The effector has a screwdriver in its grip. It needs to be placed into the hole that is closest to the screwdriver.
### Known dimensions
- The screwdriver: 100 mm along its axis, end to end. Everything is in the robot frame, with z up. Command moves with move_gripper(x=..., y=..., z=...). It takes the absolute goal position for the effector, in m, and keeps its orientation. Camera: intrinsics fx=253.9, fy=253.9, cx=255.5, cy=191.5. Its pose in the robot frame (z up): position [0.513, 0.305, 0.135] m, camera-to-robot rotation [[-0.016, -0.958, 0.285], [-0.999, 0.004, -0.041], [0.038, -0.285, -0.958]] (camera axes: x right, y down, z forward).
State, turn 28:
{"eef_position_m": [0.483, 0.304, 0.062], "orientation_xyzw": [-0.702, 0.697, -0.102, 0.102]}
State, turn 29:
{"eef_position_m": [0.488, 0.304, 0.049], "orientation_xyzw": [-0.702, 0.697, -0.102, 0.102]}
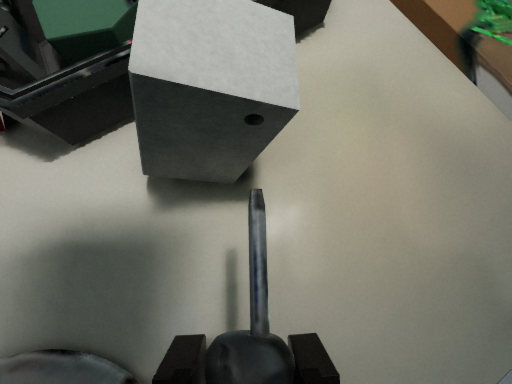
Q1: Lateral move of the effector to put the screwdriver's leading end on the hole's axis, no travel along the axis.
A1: move_gripper(x=0.488, y=0.305, z=0.051)
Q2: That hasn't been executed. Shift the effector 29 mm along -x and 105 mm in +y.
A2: move_gripper(x=0.459, y=0.409, z=0.049)
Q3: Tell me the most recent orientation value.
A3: [-0.702, 0.697, -0.102, 0.102]
